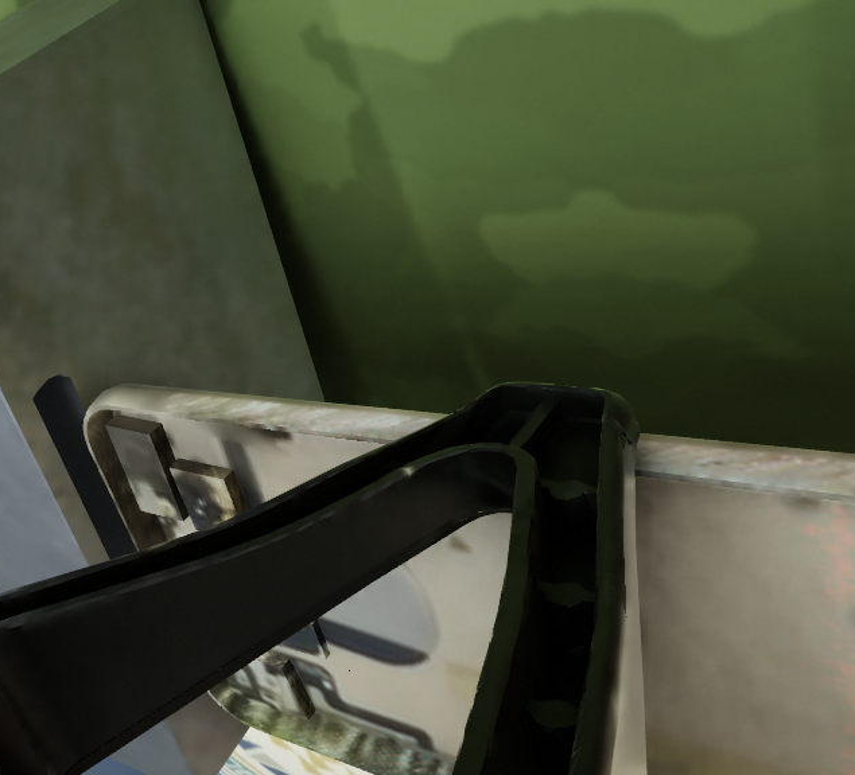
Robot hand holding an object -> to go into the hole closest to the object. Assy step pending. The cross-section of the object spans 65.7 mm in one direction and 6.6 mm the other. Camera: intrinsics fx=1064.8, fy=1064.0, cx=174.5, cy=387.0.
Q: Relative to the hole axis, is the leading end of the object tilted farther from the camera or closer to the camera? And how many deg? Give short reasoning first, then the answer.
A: If it were straight, the object would be seen about 51° from end-on
It's seen about 46° from end-on
Its back end leans 51 - 46 = 5° closer to the camera, so its leading end points farther from the camera
Final answer: farther, 5°
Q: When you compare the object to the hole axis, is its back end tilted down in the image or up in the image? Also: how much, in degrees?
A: 0°
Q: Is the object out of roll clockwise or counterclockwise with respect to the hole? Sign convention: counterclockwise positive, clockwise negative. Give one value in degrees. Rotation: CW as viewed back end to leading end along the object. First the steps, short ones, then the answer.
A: Across its leading end, its midline runs from (143, 569) to (167, 544)
Matched to the hole, that would run from (143, 569) to (166, 544)
So it's rolled about 2° clockwise
Final answer: -2
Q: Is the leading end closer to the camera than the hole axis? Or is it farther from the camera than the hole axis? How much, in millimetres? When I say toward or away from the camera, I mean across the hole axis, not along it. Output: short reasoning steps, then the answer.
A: Leading end at (155, 556), hole at (127, 550)
Gap along the axis ≈ 3.9 mm
Pushed straight in, it lands at (137, 552)
Its miss has a component of 9.5 px farther from the camera
Scale that way ≈ 4.09 px/mm
Offset = 9.5 / 4.09 = 2.3 mm
Final answer: farther, 2.3 mm
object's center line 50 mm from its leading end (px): (435, 629)
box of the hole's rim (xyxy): [30, 364, 205, 706]
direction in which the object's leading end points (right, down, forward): [-0.71, -0.07, 0.70]
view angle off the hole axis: 49°
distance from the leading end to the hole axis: 2.3 mm
